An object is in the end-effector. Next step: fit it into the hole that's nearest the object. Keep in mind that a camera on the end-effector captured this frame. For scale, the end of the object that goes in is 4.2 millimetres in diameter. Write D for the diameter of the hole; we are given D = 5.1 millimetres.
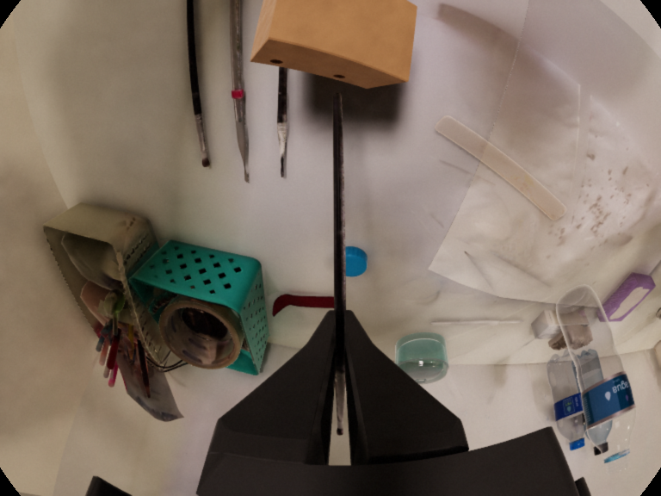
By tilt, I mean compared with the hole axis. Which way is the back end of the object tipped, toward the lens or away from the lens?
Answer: Toward the lens
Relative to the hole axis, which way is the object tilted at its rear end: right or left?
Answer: Right
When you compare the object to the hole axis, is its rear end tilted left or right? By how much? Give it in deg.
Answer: 9 degrees right
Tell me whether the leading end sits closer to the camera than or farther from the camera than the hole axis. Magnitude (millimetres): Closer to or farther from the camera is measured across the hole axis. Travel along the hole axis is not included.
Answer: 2.2 mm farther
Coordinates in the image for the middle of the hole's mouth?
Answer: (339, 76)
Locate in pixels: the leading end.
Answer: (337, 92)
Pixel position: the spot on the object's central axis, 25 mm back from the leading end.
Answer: (338, 145)
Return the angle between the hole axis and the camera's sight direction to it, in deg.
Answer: 74
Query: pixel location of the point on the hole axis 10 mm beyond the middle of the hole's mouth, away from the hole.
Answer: (335, 97)
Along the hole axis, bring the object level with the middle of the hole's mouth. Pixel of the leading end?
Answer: (339, 77)
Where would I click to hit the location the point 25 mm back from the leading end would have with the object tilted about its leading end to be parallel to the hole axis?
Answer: (328, 147)
